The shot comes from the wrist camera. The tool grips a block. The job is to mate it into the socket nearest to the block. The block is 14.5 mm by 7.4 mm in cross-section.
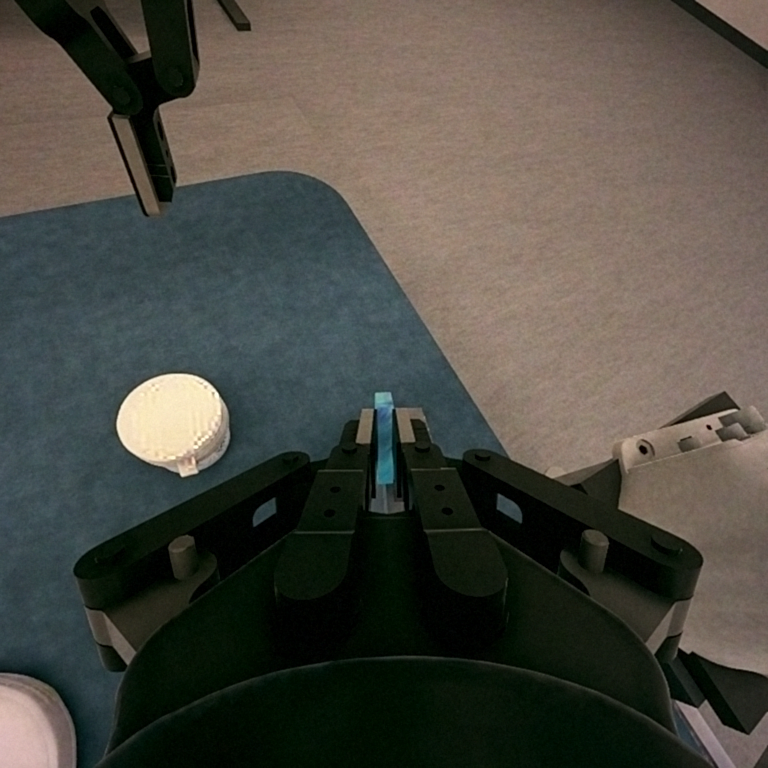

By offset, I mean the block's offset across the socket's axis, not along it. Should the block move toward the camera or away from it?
toward

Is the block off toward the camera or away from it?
away

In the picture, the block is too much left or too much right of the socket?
Too much left

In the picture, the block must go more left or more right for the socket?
More right

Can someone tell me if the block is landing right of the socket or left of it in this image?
It's landing left of it.
